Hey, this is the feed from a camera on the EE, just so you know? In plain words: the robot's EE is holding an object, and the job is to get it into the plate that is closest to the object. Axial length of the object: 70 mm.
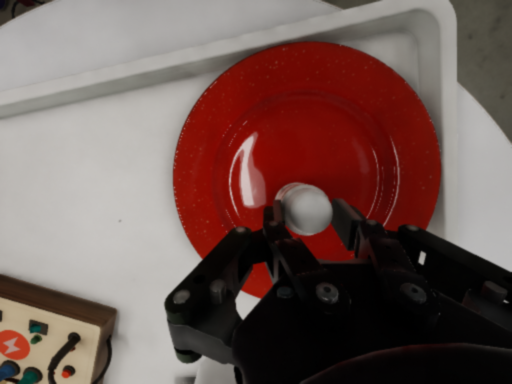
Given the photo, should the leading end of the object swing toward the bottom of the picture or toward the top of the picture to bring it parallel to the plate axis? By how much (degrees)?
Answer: 11° up

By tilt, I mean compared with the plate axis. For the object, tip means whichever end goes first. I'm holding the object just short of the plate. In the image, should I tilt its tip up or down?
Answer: Up

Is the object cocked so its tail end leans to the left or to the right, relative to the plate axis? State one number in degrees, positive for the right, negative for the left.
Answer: 0

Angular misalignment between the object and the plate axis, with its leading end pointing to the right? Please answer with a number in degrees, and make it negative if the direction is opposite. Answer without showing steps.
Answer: 0

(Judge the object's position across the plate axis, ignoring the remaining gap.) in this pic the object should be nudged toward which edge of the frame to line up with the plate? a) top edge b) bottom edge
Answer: a

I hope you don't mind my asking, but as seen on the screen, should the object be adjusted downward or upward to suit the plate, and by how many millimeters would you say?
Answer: Upward, 21.7 mm

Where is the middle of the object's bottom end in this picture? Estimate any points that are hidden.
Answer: [296, 205]

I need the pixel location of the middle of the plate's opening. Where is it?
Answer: [300, 182]

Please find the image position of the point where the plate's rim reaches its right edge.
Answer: [404, 183]

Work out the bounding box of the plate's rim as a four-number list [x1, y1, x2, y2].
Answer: [200, 74, 405, 274]

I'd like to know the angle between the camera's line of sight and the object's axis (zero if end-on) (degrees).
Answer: 9

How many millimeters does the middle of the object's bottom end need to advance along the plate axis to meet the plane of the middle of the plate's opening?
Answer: Can't tell exactly from nearly end-on: probably 0 to 13 mm. A side view would settle it.

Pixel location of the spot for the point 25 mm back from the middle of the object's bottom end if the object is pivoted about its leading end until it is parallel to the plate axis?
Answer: [300, 212]

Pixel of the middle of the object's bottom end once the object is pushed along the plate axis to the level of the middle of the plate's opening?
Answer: [295, 203]
